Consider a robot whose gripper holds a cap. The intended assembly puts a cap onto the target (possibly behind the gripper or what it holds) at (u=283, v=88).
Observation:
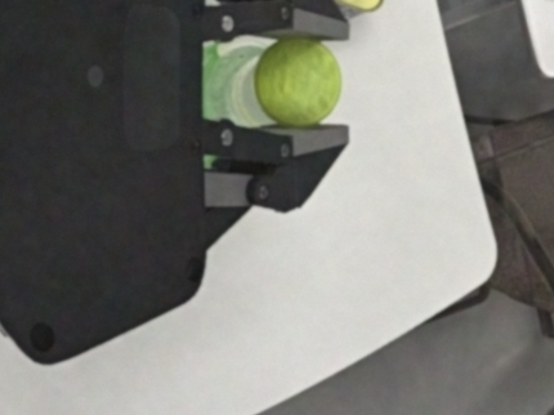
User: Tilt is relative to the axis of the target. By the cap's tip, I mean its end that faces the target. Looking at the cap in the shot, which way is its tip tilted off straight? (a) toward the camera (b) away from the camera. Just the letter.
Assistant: b
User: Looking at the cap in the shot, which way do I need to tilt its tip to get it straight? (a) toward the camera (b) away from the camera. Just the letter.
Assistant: a
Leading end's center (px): (294,82)
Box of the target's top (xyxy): [250, 53, 313, 124]
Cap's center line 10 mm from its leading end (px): (298,81)
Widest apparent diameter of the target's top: 72 px
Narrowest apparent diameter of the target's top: 62 px
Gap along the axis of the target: 11.8 mm
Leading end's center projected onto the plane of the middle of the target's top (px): (282,88)
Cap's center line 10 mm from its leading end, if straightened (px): (307,76)
